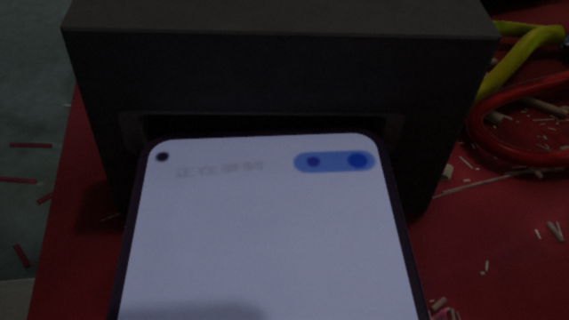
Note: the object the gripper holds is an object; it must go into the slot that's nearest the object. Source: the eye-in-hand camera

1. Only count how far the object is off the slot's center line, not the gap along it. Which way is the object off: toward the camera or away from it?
Away from the camera, 2.2 mm.
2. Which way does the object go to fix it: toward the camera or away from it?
Toward the camera, 2.2 mm.
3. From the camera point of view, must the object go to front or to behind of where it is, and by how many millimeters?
To front, 2.2 mm
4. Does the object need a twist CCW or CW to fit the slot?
It needs a 3.5° twist CW.
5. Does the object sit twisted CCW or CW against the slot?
It sits twisted 3.5° CCW.
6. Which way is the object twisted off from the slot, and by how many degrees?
Counterclockwise, 3.5°
